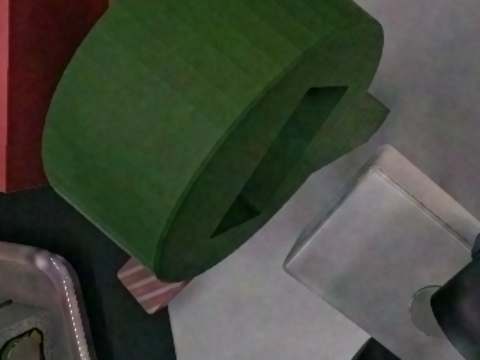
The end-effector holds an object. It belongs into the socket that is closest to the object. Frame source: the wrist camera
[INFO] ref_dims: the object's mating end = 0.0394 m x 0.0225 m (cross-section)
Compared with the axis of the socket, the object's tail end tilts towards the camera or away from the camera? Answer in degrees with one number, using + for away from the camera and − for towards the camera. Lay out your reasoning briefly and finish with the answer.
If it were straight, the object would be seen about 82° from end-on
It's seen about 95° from end-on
Its tail end leans 95 - 82 = 13° away from the camera, so its leading end points towards the camera
=> 13
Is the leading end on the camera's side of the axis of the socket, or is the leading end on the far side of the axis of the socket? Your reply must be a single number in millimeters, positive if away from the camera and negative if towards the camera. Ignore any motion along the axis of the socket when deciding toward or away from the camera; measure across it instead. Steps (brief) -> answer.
Leading end at (331, 201), socket at (281, 160)
Gap along the axis ≈ 13.4 mm
Pushed straight in, it lands at (293, 169)
Its miss has a component of 15.4 px away from the camera
Scale that way ≈ 0.95 px/mm
Offset = 15.4 / 0.95 = 16.2 mm
=> 16.2
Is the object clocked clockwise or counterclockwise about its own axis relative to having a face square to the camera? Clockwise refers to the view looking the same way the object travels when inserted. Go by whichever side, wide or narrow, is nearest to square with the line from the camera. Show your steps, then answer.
Across its leading end, its midline runs from (289, 249) to (378, 149)
Square to the camera, that would run from (285, 258) to (378, 145)
So it's rolled about 24° counterclockwise
=> counterclockwise
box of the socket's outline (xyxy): [208, 85, 350, 240]
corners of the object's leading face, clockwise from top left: (383, 138), (372, 163), (278, 267), (299, 232)
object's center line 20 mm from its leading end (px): (388, 248)
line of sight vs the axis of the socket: 76°
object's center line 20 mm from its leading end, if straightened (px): (389, 250)
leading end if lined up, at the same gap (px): (324, 196)
